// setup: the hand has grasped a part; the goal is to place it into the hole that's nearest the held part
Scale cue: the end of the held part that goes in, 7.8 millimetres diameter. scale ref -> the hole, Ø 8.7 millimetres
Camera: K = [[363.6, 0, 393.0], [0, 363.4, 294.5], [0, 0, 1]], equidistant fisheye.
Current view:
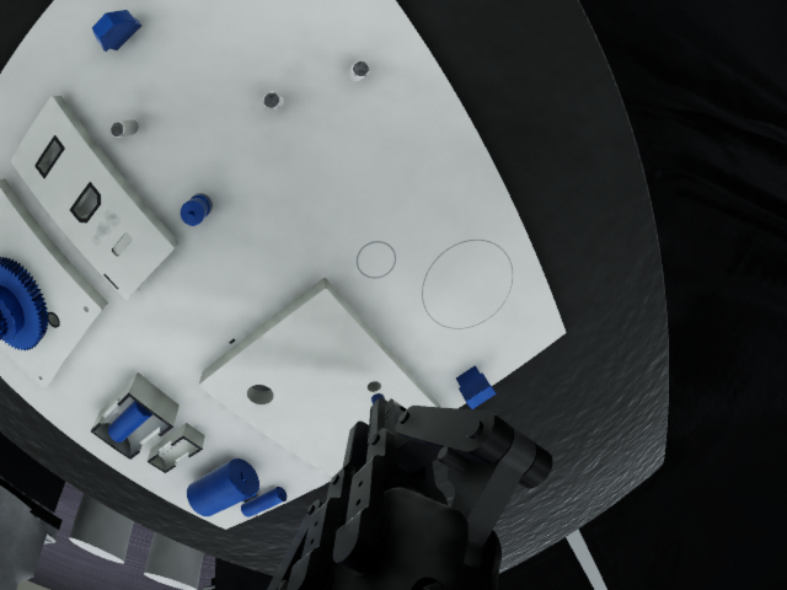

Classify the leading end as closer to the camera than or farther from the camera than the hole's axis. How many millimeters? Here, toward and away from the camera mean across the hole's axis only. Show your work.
Leading end at (377, 397), hole at (374, 386)
Gap along the axis ≈ 20.0 mm
Pushed straight in, it lands at (371, 375)
Its miss has a component of 11.7 px closer to the camera
Scale that way ≈ 1.17 px/mm
Offset = 11.7 / 1.17 = 10.0 mm
Final answer: 10.0 mm closer
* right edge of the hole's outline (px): (381, 385)
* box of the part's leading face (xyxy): [370, 392, 384, 402]
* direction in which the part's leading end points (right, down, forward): [-0.23, -0.47, 0.85]
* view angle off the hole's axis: 44°
